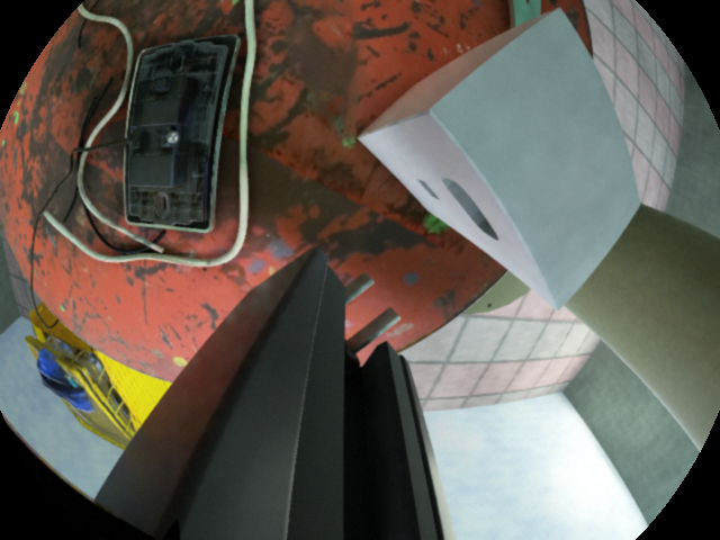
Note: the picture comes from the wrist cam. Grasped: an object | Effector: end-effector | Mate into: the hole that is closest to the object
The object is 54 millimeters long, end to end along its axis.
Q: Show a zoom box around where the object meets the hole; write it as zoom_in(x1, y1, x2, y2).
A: zoom_in(270, 90, 540, 360)
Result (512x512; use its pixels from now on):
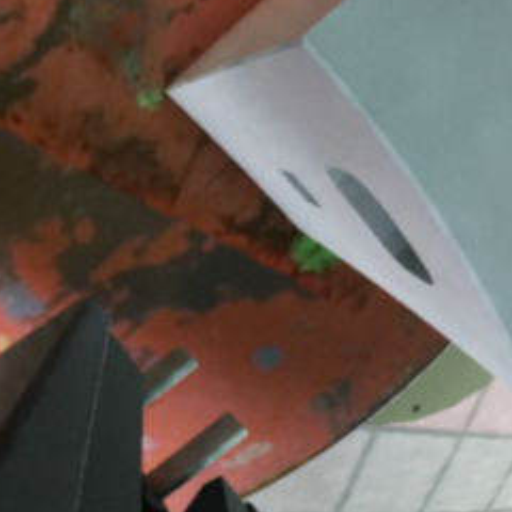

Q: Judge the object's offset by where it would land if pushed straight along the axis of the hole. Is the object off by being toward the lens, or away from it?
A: Toward the lens, 5.9 mm.

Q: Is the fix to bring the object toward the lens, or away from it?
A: Away from the lens, 5.9 mm.

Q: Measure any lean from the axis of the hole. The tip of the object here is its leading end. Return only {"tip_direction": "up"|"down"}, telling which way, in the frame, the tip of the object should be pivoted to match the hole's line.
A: {"tip_direction": "up"}

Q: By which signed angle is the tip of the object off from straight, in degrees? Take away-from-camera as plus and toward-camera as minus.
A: +18°

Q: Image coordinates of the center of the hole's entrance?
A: [380, 225]

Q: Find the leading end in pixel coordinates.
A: [214, 389]

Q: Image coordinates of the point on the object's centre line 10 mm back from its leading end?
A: [157, 434]

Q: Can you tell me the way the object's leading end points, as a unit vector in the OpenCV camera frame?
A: [0.79, -0.61, 0.06]

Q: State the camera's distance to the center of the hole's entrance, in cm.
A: 7.5 cm

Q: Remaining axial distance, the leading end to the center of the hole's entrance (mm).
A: 32.9 mm

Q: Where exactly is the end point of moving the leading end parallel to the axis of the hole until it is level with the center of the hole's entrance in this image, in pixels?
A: [389, 222]

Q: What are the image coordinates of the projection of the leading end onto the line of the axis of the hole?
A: [219, 380]

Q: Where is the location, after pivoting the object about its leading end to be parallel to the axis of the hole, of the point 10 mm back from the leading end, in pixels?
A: [164, 434]
